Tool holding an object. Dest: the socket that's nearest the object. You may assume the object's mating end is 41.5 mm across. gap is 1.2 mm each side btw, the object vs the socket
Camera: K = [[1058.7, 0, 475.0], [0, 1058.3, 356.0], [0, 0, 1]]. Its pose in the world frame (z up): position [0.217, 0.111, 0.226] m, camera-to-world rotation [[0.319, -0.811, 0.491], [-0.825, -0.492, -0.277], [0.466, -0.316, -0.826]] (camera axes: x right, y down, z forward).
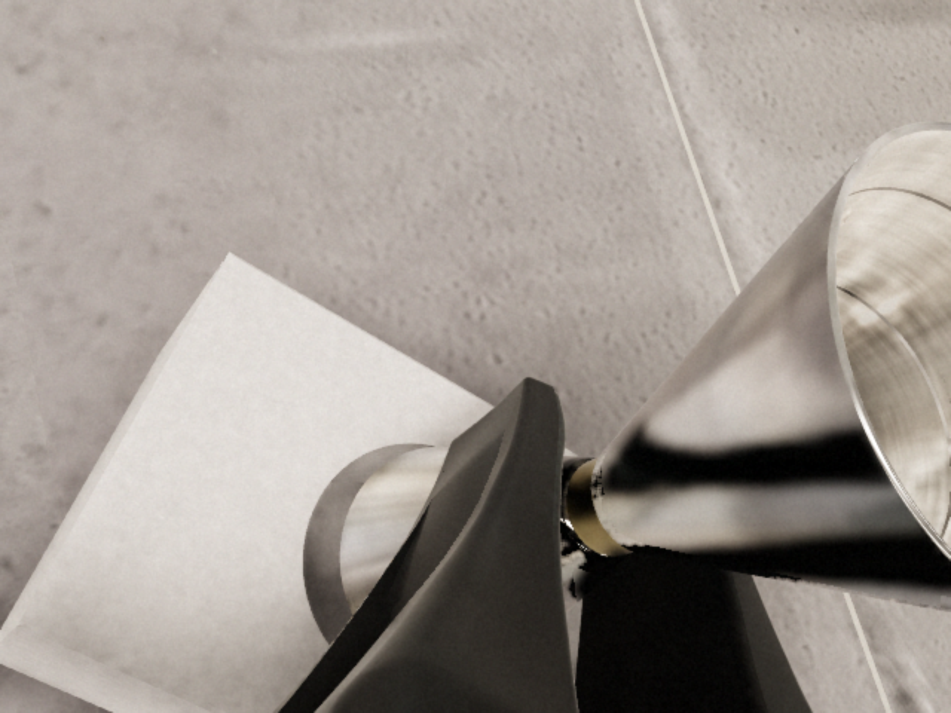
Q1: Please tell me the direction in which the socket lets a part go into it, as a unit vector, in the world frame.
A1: [0.00, 0.00, -1.00]

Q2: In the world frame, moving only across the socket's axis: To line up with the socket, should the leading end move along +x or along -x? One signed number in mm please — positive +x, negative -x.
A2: -2.2

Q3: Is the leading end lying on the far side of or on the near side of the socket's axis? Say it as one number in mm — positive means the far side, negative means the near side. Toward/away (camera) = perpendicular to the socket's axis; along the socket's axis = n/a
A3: +4.4

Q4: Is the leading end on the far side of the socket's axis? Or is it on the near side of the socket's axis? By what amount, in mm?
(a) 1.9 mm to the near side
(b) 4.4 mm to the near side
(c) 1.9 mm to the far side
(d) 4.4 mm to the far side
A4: d

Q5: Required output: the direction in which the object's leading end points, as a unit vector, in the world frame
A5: [0.00, 0.00, -1.00]
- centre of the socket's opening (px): [422, 564]
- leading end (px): [450, 561]
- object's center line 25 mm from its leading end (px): [522, 536]
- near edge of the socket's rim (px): [309, 604]
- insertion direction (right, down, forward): [-0.47, 0.32, 0.83]
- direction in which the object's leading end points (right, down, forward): [-0.47, 0.32, 0.83]
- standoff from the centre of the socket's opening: 1.9 mm
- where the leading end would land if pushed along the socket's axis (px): [445, 563]
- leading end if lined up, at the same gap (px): [427, 563]
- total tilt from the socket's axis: 0 degrees
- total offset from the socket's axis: 4.5 mm
